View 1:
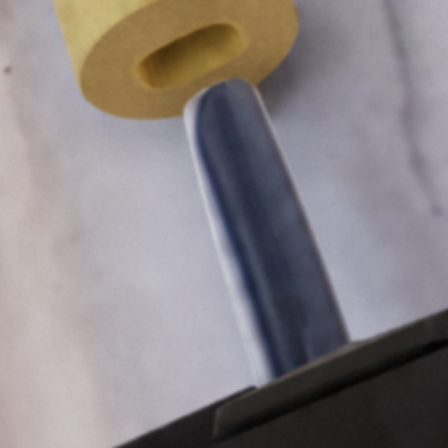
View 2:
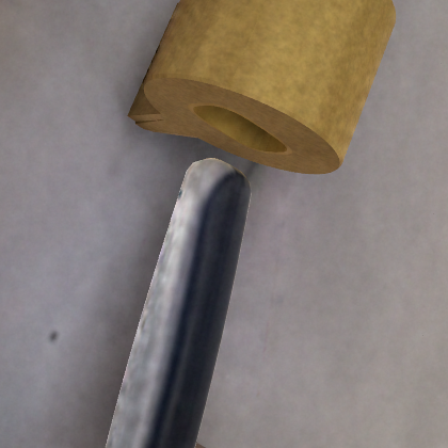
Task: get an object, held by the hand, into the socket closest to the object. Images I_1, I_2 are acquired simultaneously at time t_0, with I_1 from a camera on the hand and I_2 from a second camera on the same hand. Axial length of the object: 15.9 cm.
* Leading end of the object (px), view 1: (216, 91)
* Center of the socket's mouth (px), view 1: (190, 56)
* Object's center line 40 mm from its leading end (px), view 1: (284, 299)
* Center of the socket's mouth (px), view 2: (240, 129)
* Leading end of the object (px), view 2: (223, 165)
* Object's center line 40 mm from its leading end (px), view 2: (164, 390)
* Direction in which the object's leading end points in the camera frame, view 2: [0.24, -0.91, 0.33]
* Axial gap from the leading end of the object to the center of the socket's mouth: 6.3 mm
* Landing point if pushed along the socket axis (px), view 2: (236, 133)
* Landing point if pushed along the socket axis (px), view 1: (205, 59)
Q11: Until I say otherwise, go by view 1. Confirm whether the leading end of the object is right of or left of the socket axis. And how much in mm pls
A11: Right, 2.0 mm
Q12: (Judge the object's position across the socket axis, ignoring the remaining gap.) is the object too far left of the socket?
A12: no
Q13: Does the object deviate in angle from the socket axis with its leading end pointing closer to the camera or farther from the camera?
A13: Farther
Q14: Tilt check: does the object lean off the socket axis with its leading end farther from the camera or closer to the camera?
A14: Farther
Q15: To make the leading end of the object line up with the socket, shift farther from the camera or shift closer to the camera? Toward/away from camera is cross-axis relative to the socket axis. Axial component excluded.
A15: Closer
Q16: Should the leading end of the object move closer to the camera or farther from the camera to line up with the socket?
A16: Closer
